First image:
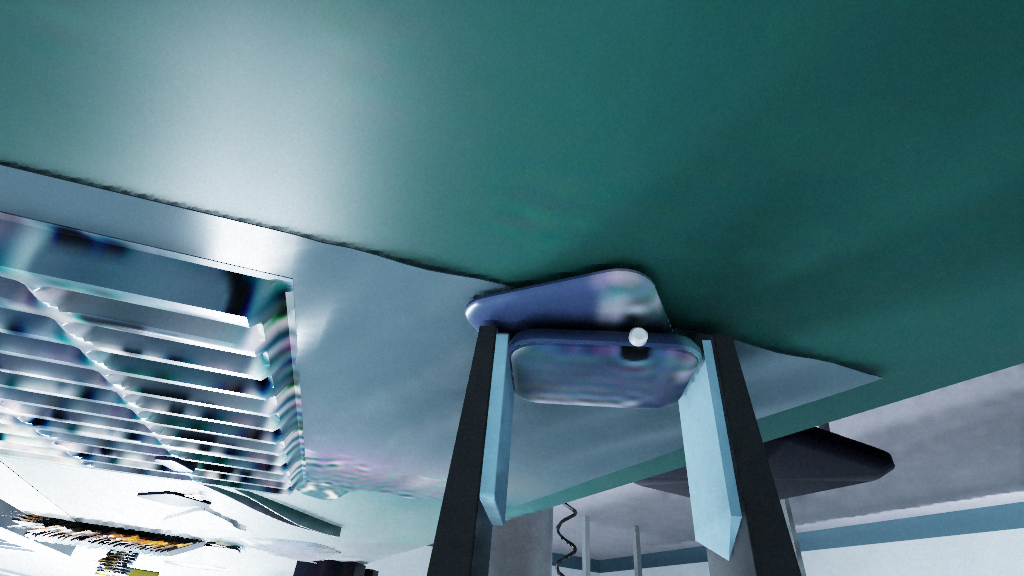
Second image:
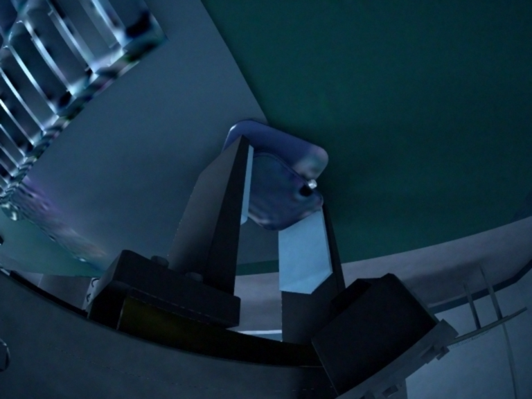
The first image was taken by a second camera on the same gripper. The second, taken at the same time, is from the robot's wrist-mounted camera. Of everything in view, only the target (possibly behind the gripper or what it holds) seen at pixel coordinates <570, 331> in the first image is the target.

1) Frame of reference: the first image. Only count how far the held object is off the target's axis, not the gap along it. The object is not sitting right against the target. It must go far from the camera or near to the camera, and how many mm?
Near to the camera, by 6.6 mm.
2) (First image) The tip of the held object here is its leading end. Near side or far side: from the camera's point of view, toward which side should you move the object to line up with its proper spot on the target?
Near side
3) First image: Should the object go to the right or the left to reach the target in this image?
The left
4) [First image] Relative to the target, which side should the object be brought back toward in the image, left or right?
Left
